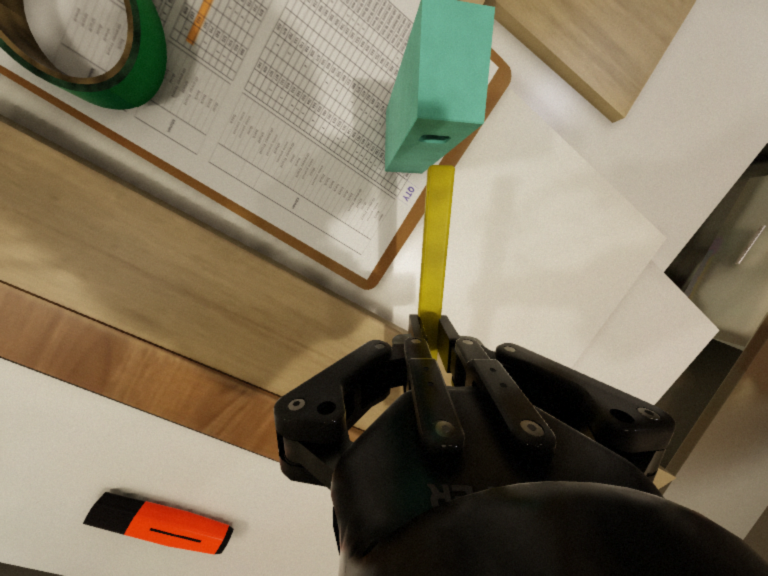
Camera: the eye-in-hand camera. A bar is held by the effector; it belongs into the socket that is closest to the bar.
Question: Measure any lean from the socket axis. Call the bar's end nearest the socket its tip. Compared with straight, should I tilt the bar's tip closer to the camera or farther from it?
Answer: Farther from the camera.
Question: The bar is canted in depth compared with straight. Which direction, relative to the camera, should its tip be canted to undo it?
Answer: Away from the camera
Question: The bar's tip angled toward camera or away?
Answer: toward
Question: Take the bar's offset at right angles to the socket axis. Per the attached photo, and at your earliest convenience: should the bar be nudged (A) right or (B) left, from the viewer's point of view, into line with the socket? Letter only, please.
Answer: B
